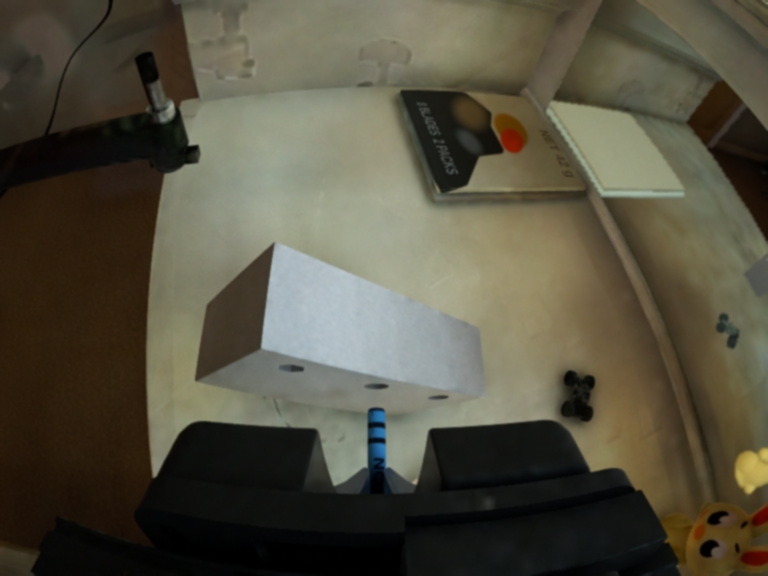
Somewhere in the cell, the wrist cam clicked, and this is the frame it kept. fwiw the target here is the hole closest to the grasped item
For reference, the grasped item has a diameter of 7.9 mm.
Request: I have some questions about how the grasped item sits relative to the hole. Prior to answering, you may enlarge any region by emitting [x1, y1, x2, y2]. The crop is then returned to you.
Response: [310, 380, 430, 500]
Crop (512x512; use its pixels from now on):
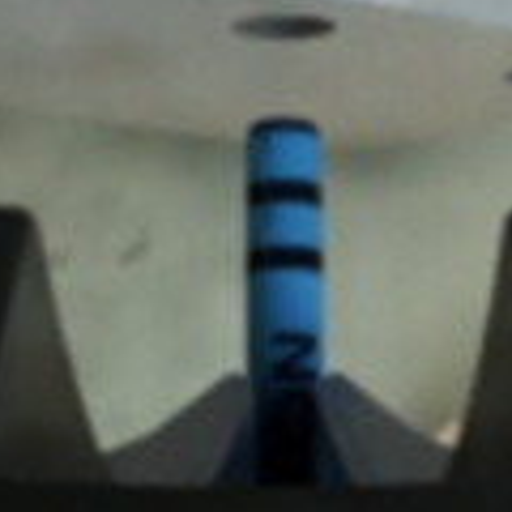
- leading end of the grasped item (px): (283, 126)
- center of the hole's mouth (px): (283, 27)
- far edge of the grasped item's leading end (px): (283, 136)
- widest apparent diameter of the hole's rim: 109 px
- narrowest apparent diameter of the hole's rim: 24 px
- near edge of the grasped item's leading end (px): (283, 115)
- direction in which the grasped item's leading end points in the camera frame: [-0.01, -0.81, 0.59]
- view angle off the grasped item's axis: 72 deg
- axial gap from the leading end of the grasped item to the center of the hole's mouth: 10.8 mm
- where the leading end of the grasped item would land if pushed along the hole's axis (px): (282, 27)
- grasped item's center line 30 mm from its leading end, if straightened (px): (286, 409)

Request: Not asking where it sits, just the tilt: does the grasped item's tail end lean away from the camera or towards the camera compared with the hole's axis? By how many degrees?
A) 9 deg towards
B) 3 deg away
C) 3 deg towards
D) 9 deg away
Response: A

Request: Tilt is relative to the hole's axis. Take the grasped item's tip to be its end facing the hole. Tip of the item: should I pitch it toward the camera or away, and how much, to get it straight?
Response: Toward, 9°
